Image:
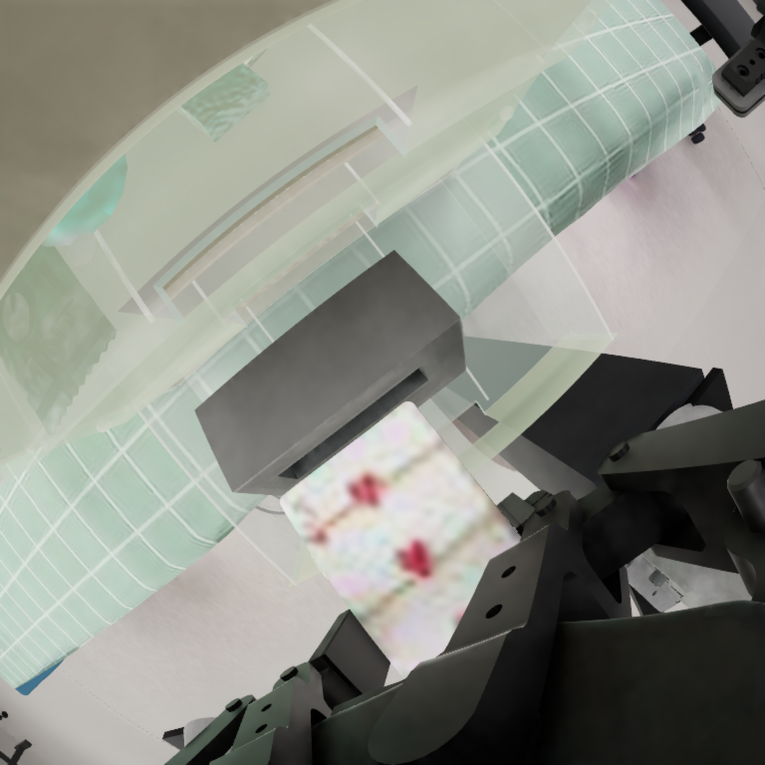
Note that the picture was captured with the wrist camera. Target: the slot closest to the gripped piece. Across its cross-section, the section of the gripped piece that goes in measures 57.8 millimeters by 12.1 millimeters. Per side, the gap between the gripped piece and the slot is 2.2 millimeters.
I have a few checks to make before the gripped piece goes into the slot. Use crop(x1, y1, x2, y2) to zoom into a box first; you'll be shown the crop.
crop(110, 240, 570, 700)
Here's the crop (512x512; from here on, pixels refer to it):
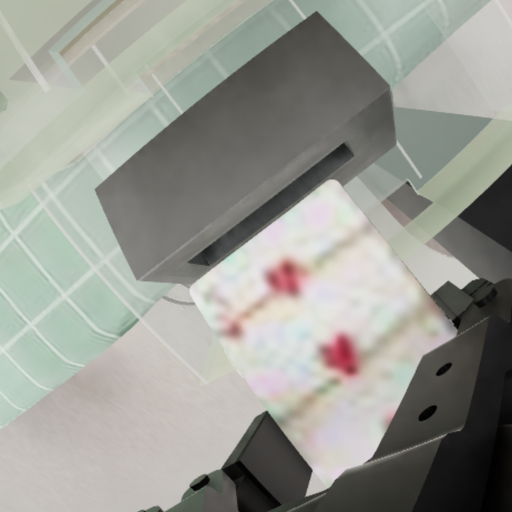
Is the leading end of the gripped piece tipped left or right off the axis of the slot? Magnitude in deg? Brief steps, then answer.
Leading end at (261, 236)
50 mm back along its center line: (358, 369)
If it were straight, that would be at (356, 371)
The difference has a component of 3.2 px right
At about 3.46 px/mm, that's 3.2 / 3.46 = 0.9 mm
Its back end leans asin(0.9 / 50) = 1° that way, so its leading end points left
Final answer: left, 1 degree
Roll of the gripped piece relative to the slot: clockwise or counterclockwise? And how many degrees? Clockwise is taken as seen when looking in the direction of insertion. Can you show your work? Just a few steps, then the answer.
Across its leading end, its midline runs from (195, 288) to (333, 179)
Matched to the slot, that would run from (195, 288) to (333, 180)
So it's rolled about 1° counterclockwise
Final answer: counterclockwise, 1 degree
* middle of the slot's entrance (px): (272, 208)
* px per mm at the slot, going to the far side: 1.0
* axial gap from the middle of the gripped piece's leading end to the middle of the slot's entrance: 5.7 mm
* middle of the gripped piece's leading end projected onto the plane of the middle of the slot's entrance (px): (252, 222)
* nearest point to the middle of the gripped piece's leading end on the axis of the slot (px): (282, 222)
